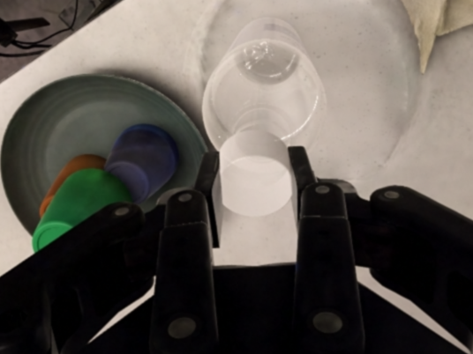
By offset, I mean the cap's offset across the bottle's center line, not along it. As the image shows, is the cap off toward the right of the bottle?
No

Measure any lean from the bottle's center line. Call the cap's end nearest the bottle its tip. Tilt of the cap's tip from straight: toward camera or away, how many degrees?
Toward, 12°

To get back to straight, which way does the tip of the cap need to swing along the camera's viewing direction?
Away from the camera

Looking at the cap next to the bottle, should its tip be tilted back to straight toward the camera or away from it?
Its tip should be tilted back away from the camera.

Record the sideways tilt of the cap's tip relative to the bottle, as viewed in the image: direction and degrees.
Left, 5°

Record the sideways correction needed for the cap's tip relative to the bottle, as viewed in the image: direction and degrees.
Right, 5°
